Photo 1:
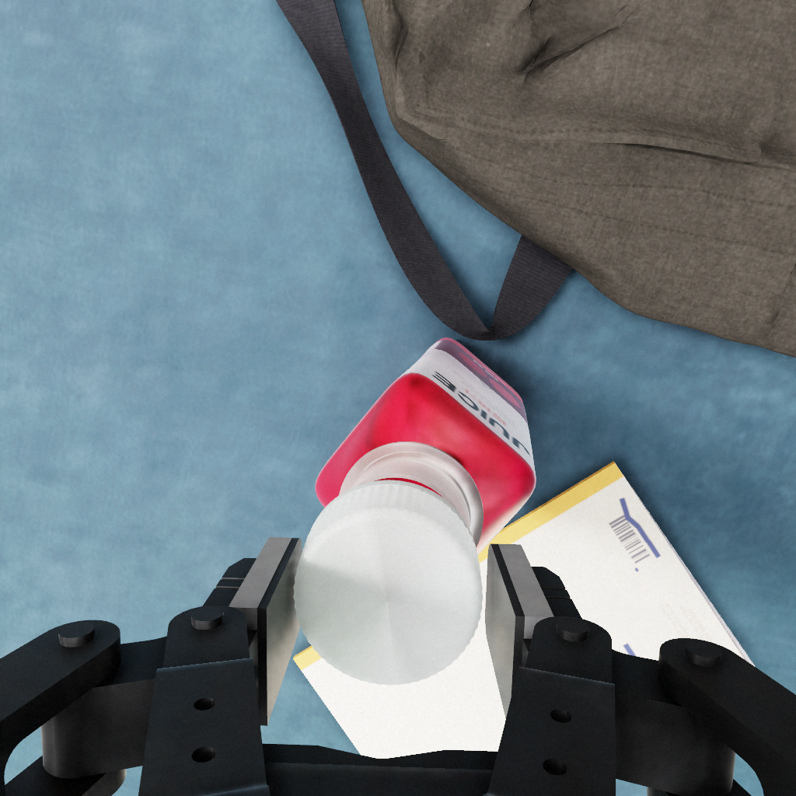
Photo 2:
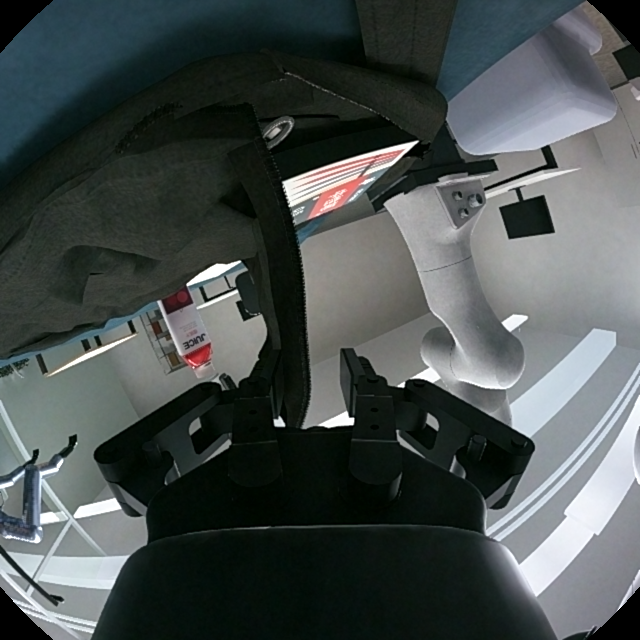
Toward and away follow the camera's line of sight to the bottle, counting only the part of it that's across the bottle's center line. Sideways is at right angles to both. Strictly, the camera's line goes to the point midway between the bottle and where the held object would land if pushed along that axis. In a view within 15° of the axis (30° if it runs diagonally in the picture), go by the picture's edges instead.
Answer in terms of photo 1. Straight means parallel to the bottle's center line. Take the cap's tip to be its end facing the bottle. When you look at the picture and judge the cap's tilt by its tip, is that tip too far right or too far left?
The tip is too far left.
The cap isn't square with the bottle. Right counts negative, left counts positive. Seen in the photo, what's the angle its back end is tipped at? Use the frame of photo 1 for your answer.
-7°
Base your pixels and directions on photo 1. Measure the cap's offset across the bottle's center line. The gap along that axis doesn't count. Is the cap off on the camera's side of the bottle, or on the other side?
the other side
